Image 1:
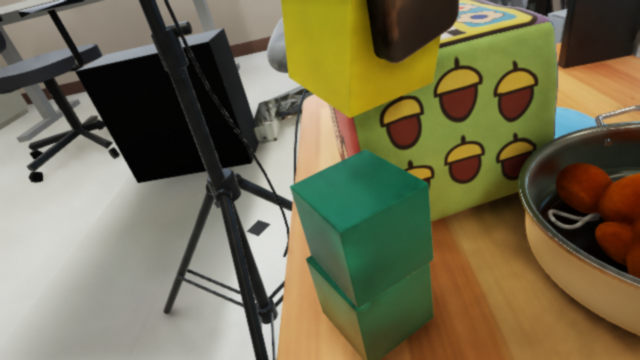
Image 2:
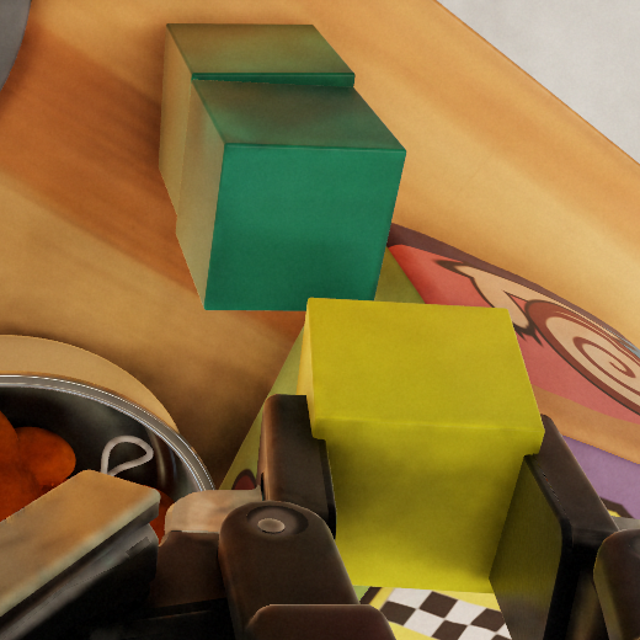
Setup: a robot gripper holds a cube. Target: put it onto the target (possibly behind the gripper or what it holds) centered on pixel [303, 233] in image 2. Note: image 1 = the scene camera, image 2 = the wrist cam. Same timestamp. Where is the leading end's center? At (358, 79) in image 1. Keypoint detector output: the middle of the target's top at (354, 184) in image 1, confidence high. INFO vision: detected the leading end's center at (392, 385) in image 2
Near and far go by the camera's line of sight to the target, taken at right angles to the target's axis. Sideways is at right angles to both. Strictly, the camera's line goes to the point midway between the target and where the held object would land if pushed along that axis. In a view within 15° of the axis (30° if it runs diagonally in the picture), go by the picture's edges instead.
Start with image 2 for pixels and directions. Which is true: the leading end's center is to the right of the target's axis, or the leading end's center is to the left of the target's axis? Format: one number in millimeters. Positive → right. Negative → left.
0
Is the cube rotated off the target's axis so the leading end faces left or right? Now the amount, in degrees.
right, 12.3 degrees
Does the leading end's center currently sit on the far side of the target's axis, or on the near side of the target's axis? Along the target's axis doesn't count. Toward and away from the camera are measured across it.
far side
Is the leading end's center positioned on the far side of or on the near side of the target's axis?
far side
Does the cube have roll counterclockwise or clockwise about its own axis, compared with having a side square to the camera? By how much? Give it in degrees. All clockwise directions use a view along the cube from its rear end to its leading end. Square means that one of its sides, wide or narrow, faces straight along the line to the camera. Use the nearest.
clockwise, 15.3 degrees
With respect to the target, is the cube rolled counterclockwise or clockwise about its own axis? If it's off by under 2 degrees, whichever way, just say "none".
counterclockwise
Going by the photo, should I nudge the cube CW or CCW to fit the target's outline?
Nudge it 4.0° CW.
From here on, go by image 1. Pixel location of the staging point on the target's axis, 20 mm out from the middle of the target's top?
(342, 121)
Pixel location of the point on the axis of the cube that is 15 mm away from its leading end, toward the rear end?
(360, 25)
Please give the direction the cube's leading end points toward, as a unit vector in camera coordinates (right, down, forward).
[0.04, 0.75, 0.66]
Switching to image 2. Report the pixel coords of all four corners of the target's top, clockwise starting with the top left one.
(224, 142), (409, 149), (373, 313), (202, 312)
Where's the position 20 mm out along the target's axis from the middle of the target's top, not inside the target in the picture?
(337, 293)
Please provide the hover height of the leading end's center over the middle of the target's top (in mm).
25 mm
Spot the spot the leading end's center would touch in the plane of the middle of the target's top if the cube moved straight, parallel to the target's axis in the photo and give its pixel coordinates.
(347, 305)
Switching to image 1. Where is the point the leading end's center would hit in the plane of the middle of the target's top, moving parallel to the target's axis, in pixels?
(370, 154)
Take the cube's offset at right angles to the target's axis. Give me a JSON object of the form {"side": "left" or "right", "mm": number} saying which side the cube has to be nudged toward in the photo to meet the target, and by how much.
{"side": "left", "mm": 6}
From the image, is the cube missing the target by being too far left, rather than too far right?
No
